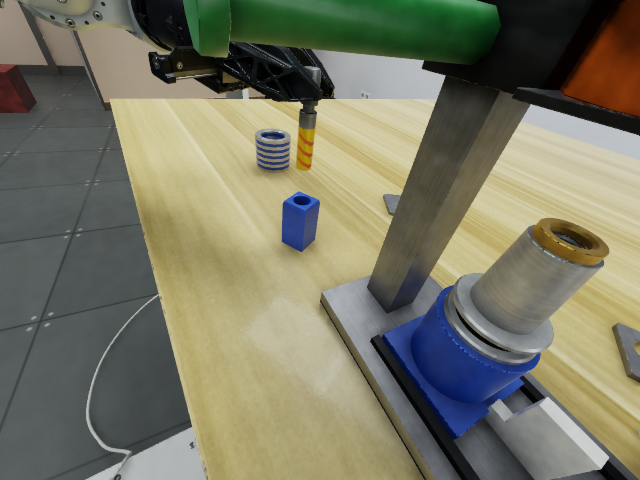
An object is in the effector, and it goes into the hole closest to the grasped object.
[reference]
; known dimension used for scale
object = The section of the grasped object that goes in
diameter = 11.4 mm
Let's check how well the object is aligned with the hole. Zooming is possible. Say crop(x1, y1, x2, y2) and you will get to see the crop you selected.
crop(260, 110, 380, 230)
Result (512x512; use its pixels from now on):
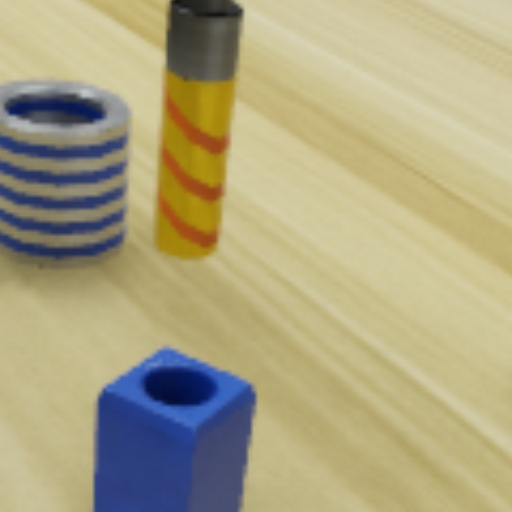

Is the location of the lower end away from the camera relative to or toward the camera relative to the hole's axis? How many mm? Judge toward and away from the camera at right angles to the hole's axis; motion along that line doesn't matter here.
Toward, 1.6 mm
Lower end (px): (185, 245)
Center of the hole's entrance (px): (178, 385)
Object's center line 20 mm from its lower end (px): (194, 136)
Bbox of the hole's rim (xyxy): [142, 365, 215, 405]
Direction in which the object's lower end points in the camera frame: [-0.13, 0.74, 0.66]
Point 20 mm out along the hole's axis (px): (186, 296)
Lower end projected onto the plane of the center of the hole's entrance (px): (173, 388)
